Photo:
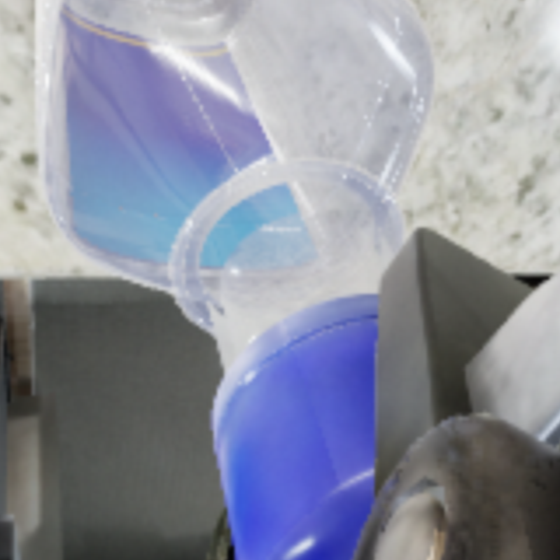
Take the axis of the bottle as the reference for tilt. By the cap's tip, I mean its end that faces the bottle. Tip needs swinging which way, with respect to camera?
Toward the camera.
